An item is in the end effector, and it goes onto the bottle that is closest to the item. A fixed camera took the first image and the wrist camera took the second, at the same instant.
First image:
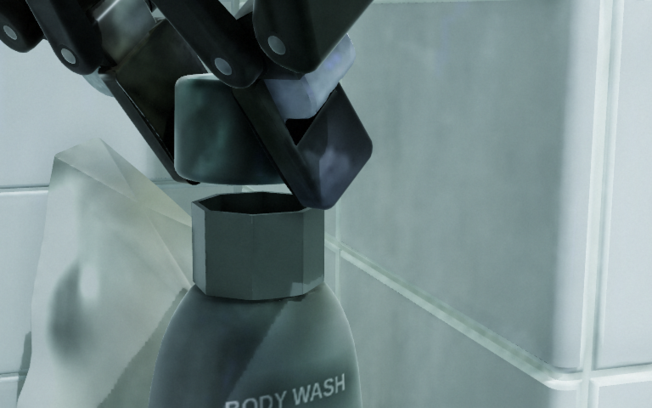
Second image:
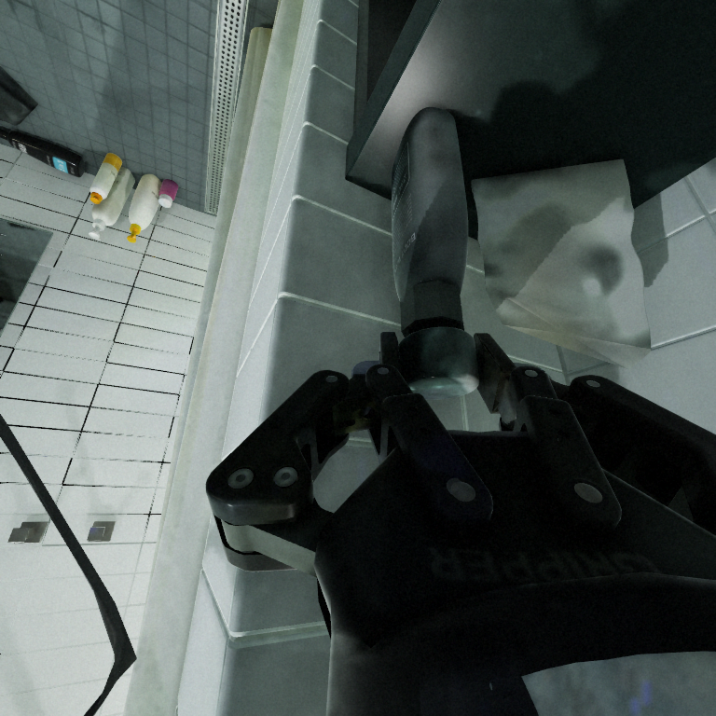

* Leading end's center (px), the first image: (252, 175)
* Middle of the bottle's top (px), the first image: (257, 202)
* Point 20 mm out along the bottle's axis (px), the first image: (256, 117)
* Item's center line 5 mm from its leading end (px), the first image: (252, 154)
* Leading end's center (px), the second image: (435, 343)
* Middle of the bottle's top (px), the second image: (433, 332)
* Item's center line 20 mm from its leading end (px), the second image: (438, 382)
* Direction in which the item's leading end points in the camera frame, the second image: [0.02, -0.92, 0.39]
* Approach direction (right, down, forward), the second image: [0.02, -0.91, 0.40]
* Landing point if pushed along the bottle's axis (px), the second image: (434, 331)
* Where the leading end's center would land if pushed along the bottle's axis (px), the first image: (252, 202)
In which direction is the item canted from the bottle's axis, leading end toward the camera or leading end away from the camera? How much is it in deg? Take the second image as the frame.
Toward, 1.0°
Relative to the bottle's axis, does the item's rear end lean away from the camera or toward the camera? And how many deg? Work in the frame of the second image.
Away, 1.0°
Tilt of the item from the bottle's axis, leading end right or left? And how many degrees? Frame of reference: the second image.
Right, 0.1°
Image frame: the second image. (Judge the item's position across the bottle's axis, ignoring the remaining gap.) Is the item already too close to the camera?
Yes
